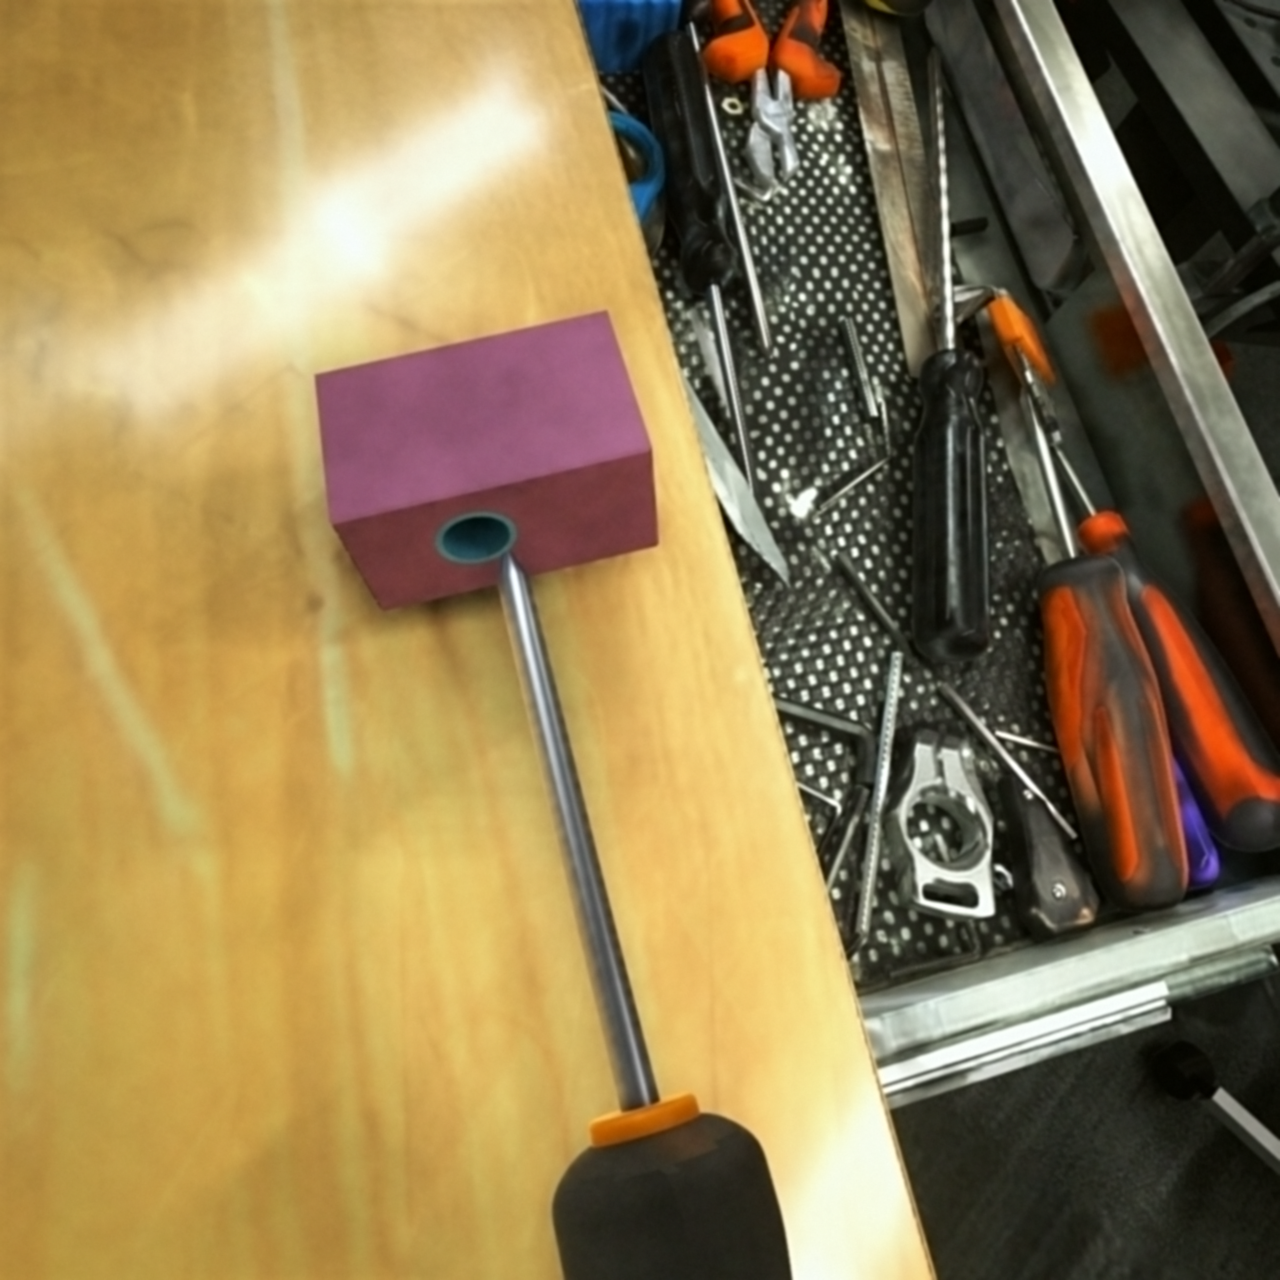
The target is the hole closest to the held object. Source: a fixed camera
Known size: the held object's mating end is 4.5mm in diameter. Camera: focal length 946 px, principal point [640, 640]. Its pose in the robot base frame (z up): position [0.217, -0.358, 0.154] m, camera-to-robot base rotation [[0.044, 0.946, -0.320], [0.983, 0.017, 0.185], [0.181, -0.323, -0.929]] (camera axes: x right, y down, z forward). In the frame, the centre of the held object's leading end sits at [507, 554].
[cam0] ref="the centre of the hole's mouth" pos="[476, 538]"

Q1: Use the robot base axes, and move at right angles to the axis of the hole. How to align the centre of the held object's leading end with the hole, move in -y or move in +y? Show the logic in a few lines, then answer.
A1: Move right ≈ -3.7 mm, along [-0.19, 0.98, 0.12]
Move away from the camera ≈ 3.6 mm, along [0.19, 0.15, -0.97]
y: -3.7 × 0.98 + 3.6 × 0.15 = -3.1 mm
Answer: -y
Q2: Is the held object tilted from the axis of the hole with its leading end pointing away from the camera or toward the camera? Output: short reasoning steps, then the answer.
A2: If it were straight, the held object would be seen about 54° from end-on
It's seen about 61° from end-on
Its tail end leans 61 - 54 = 7° away from the camera, so its leading end points toward the camera
Answer: Toward
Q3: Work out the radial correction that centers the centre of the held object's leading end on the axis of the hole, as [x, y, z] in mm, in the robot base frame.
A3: [1.4, -3.0, -4.0]
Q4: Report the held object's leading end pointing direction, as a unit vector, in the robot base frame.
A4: [-0.97, -0.20, -0.10]
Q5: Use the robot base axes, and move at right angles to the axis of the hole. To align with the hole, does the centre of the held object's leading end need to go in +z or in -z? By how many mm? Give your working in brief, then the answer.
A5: Move right ≈ -3.7 mm, along [-0.19, 0.98, 0.12]
Move away from the camera ≈ 3.6 mm, along [0.19, 0.15, -0.97]
z: -3.7 × 0.12 + 3.6 × -0.97 = -3.9 mm
Answer: -z, 3.9 mm
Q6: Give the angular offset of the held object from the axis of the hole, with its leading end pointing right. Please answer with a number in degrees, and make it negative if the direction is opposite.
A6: -1
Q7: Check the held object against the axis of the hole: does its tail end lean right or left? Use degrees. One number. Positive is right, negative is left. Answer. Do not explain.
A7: 1
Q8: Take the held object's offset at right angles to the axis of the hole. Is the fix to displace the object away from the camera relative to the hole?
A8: Yes
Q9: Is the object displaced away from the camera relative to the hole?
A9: No
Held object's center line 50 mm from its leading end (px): [595, 926]
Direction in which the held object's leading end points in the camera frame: [-0.26, -0.89, 0.37]
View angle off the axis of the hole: 53 deg
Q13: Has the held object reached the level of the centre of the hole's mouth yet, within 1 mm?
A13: No
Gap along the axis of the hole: 6.2 mm
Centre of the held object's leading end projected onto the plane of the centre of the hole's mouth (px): [499, 518]
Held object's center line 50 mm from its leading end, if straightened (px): [585, 919]
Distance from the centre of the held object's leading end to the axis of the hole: 5.2 mm
